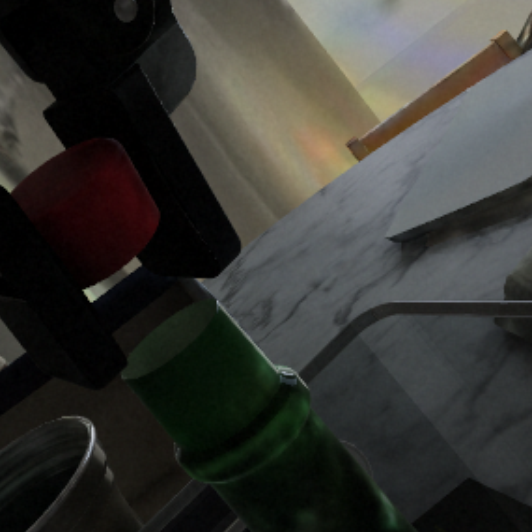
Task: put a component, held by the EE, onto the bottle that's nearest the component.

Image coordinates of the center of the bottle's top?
[167, 338]
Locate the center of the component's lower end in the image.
[96, 248]
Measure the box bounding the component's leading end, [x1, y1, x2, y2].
[36, 202, 160, 296]
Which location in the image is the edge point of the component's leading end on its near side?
[115, 274]
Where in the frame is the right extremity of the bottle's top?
[216, 299]
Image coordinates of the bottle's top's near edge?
[179, 353]
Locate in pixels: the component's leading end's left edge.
[36, 289]
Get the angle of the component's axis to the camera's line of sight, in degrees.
66
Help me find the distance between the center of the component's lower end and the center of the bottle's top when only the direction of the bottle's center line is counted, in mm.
20.8
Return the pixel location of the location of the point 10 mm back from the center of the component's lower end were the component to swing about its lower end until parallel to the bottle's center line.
[57, 202]
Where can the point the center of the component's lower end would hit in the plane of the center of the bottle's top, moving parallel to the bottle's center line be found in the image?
[173, 339]
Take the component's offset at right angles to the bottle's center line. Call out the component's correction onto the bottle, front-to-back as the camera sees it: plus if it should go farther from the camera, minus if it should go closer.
+2.2 mm
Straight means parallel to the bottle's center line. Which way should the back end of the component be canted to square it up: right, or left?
It should be canted left.
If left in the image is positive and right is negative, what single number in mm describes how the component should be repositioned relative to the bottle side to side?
+0.7 mm
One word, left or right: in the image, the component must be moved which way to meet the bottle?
left
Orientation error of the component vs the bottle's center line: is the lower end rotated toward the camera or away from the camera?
away
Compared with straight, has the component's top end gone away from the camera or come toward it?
Toward
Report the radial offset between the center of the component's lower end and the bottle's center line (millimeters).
2.3
